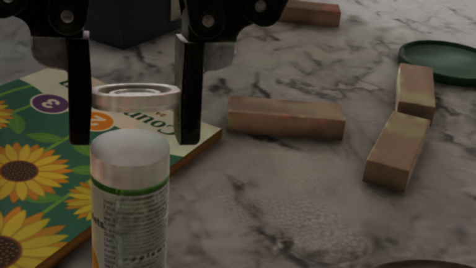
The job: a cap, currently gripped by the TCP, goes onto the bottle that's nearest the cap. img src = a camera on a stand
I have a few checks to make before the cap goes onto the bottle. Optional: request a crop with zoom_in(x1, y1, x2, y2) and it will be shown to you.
zoom_in(50, 50, 210, 210)
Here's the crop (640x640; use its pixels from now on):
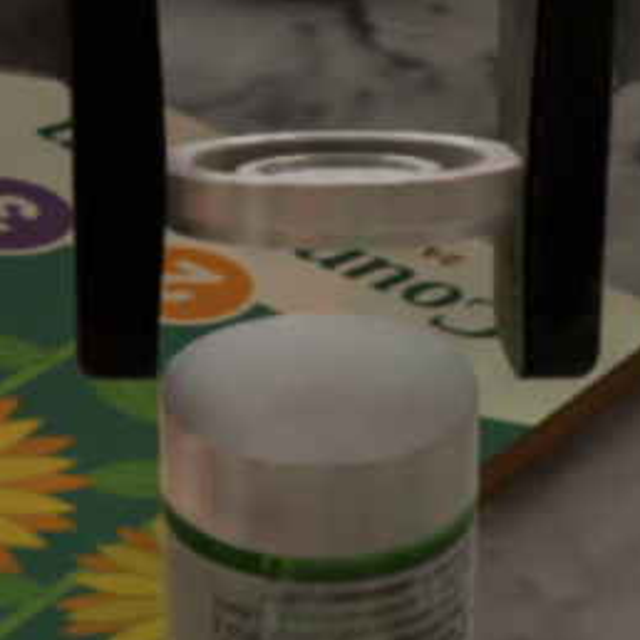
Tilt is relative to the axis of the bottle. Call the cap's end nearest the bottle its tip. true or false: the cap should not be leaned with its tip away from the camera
false
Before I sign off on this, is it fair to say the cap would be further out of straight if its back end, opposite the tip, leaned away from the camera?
Yes
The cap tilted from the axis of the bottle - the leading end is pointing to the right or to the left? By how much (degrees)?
2° right
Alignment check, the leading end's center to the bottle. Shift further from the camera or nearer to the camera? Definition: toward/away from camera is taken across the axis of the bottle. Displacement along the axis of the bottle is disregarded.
Nearer
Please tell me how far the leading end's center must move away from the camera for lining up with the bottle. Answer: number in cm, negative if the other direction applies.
-0.2
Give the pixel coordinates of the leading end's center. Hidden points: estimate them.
(341, 220)
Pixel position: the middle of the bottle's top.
(321, 384)
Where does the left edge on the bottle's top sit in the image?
(157, 382)
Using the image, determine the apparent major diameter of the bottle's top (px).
323
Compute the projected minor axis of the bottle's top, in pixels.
155
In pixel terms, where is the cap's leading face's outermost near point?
(339, 251)
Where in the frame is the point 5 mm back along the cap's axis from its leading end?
(340, 165)
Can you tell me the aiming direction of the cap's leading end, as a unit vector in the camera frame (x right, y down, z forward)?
[-0.01, 0.98, 0.21]
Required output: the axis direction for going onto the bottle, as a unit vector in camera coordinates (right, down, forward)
[-0.08, 0.88, 0.47]
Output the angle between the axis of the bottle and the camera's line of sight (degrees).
61
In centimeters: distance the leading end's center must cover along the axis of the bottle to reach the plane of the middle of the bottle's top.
1.6 cm
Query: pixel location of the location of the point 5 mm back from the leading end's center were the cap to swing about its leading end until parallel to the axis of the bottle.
(342, 169)
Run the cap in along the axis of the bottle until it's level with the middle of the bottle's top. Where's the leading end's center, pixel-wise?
(338, 371)
